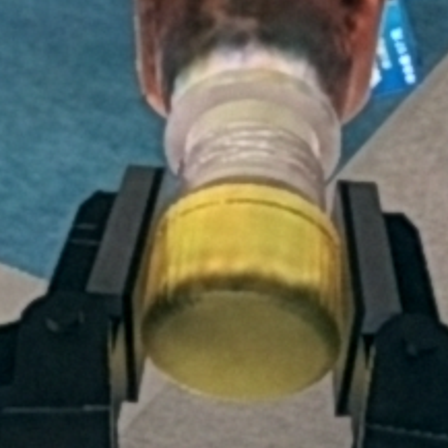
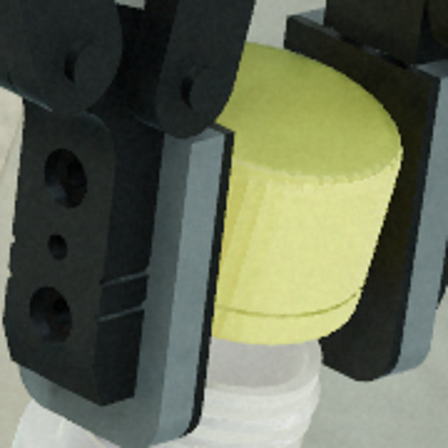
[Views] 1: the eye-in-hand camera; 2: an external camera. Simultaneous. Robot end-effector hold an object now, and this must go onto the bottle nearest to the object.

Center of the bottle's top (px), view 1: (249, 224)
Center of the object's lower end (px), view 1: (247, 247)
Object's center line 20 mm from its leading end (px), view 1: (240, 346)
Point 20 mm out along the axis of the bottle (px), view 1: (244, 320)
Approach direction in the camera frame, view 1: [0.00, -0.70, 0.71]
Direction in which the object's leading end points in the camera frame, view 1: [0.01, -0.67, 0.74]
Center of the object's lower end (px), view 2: (219, 269)
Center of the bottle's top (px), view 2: (214, 328)
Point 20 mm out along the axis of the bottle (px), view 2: (269, 181)
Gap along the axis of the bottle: 0.0068 m
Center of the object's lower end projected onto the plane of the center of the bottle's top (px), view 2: (201, 319)
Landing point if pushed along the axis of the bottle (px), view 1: (248, 217)
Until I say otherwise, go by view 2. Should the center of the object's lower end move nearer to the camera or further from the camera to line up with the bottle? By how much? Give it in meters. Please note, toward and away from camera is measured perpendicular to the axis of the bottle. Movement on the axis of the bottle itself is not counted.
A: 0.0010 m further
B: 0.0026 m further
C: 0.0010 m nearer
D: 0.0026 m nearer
C
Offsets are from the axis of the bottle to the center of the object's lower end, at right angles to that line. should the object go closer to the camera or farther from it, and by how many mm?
closer to the camera, 1.0 mm
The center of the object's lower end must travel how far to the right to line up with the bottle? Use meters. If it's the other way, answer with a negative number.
0.0017
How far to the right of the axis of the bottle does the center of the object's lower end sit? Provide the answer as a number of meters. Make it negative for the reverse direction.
-0.0017
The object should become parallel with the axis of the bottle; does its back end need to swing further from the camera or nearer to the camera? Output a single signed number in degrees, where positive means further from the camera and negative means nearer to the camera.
-1
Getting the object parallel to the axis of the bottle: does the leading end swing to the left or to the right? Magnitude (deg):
Left, 2°
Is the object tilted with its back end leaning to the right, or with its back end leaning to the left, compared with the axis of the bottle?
Left
